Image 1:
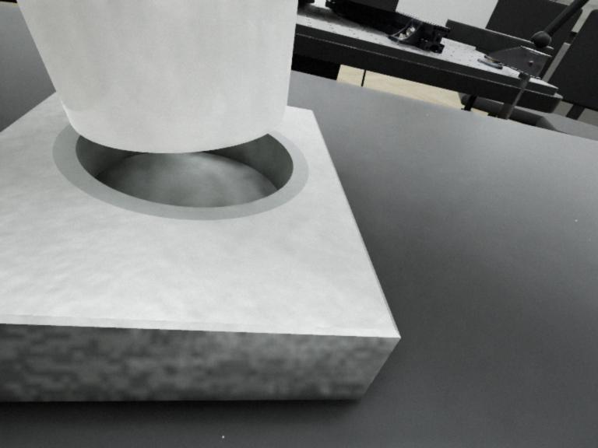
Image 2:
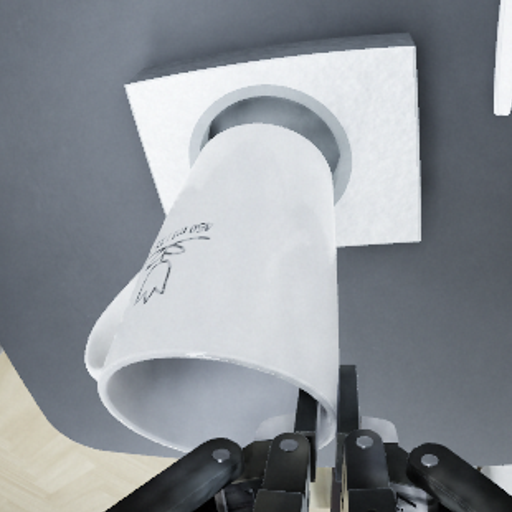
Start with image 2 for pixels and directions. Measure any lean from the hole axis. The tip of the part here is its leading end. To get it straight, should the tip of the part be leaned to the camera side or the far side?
Lean it 9° to the far side.

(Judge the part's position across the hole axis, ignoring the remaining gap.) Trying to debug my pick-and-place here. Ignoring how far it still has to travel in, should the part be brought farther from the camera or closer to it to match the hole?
Closer

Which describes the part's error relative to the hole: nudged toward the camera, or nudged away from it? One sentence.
It's nudged away from the camera.
